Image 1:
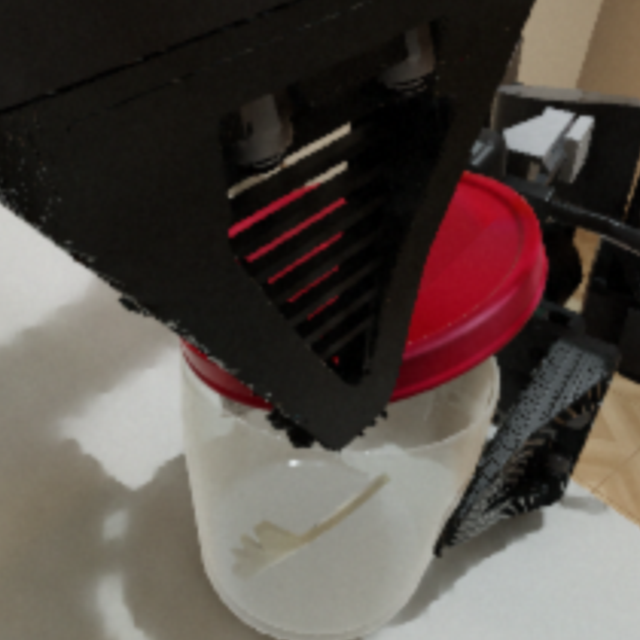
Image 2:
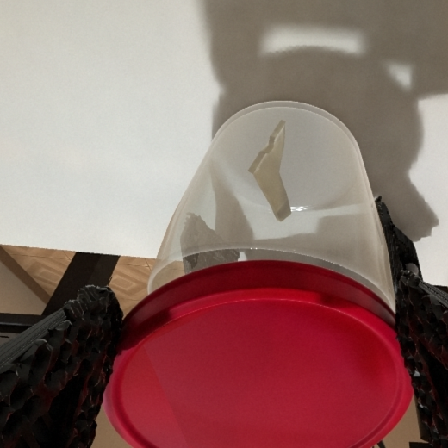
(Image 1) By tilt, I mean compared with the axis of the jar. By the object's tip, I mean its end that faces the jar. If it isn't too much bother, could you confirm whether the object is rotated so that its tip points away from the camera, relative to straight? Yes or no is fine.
Yes
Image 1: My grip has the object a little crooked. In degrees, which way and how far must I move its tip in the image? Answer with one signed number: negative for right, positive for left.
20°
